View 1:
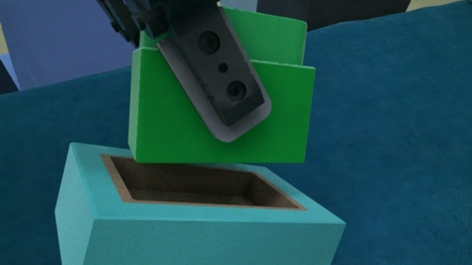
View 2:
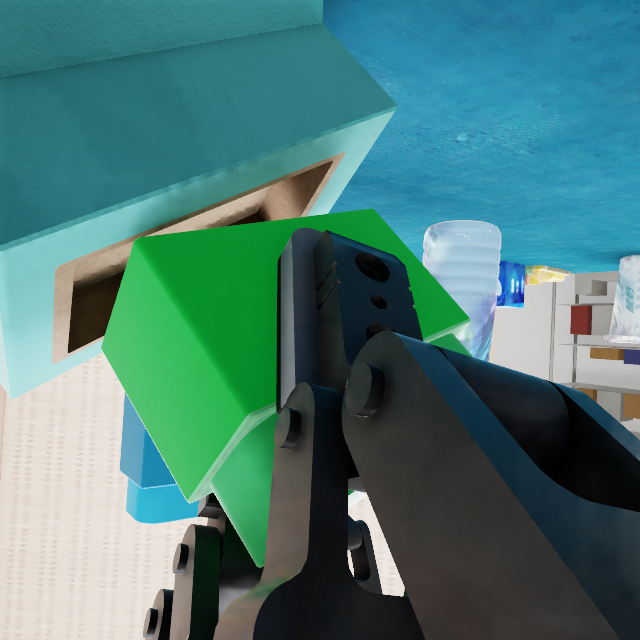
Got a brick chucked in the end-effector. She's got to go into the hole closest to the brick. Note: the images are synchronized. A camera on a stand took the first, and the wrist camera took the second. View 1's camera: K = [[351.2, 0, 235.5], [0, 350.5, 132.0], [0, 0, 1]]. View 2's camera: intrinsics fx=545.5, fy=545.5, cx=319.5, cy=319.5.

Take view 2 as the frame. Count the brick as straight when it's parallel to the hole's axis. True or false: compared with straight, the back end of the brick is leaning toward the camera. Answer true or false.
true

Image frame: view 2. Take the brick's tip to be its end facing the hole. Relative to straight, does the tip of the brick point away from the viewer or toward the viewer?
away

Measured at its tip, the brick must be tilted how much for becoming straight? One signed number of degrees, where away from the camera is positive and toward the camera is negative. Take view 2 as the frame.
-12°

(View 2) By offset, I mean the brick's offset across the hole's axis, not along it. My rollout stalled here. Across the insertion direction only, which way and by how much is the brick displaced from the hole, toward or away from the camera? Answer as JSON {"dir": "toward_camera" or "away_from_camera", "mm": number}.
{"dir": "toward_camera", "mm": 3}

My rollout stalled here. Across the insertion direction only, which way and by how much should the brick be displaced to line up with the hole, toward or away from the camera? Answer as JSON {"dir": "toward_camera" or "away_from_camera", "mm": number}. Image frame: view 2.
{"dir": "away_from_camera", "mm": 3}

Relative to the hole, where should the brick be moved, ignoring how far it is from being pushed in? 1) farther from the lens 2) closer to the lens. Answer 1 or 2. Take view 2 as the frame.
1

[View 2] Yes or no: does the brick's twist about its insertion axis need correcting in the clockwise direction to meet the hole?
No

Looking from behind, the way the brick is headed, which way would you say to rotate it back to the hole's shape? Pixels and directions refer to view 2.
Counterclockwise.

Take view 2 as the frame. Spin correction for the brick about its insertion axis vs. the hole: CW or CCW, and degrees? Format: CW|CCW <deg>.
CCW 10

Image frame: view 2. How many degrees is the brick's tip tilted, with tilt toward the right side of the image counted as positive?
3°

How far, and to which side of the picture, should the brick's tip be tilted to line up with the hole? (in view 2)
3° to the left

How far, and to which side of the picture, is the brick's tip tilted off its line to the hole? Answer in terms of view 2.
3° to the right

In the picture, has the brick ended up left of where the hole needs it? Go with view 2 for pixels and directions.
No

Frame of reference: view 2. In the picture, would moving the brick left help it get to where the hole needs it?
Yes

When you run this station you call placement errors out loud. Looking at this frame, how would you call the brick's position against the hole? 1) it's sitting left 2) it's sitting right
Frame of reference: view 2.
2
